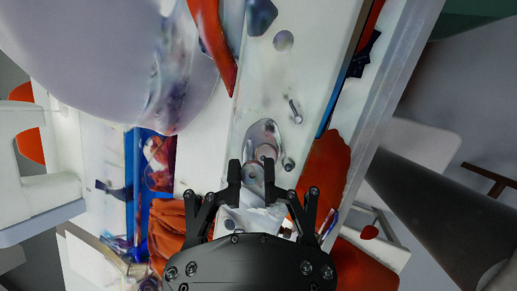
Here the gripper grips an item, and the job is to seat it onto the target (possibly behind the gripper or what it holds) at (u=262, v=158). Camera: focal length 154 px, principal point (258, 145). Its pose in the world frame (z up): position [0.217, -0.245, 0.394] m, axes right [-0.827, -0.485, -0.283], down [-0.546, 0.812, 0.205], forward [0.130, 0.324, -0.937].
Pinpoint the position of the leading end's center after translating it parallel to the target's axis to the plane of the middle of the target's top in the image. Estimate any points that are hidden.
(262, 160)
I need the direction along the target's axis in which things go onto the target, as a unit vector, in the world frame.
[0.00, 0.00, -1.00]
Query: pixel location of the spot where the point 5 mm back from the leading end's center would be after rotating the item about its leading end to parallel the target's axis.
(251, 173)
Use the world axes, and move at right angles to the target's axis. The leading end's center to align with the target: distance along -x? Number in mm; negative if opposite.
-1.0
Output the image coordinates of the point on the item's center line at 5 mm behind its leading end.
(252, 173)
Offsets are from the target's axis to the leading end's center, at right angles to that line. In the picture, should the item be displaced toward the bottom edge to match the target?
No
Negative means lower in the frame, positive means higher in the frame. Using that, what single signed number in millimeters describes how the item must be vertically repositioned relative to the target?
+2.3 mm
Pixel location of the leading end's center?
(253, 171)
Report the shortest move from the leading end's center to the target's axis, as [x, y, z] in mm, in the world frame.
[1.0, -2.1, 0.0]
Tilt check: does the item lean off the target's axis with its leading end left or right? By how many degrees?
Hard to tell from this view: somewhere between 26.0 deg left and 2.0 deg right. A closer look or another angle would help.
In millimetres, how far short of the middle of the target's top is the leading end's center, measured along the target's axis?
Hard to tell at this size: probably 23 to 40 mm. A closer look would help.
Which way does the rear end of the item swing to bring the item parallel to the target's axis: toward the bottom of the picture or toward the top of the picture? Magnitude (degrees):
Unclear from this view: probably between 5.0 deg up and 23.0 deg down. I'd look again from closer, or from another side.
